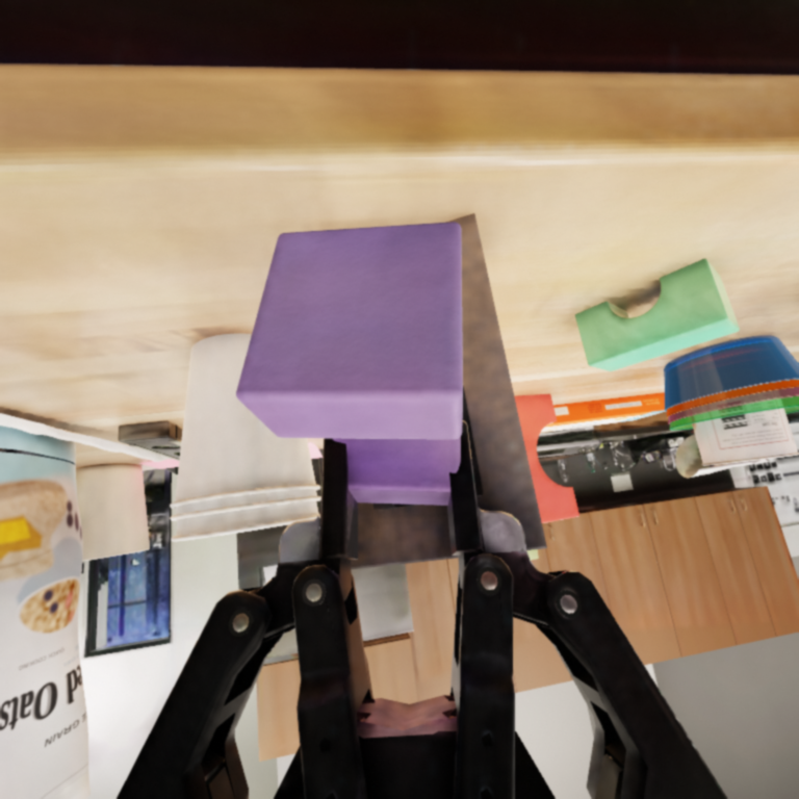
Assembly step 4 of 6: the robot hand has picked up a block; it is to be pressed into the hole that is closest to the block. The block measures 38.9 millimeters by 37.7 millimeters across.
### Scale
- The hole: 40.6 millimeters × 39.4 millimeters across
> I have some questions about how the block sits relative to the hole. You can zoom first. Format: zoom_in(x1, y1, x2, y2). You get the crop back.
zoom_in(140, 160, 530, 550)
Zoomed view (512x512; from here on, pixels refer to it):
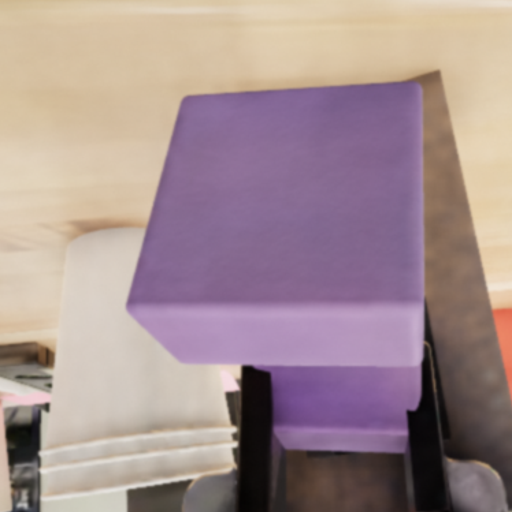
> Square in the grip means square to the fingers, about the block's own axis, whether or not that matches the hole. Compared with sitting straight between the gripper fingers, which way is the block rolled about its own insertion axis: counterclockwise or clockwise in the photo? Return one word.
clockwise
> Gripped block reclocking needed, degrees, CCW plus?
+6°
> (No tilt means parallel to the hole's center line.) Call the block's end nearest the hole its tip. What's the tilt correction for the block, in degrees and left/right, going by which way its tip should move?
8° right
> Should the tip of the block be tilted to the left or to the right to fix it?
The tip should be tilted to the right.
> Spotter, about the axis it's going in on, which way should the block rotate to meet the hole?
Counterclockwise
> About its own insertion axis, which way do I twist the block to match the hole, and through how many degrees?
Counterclockwise, through 9 degrees.
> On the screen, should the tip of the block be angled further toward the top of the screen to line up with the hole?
Yes
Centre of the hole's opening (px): [365, 375]
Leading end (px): [347, 376]
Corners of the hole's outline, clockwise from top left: [289, 317], [423, 289], [452, 440], [307, 461]
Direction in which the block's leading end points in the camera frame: [0.13, 0.45, 0.88]
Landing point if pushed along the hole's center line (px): [355, 379]
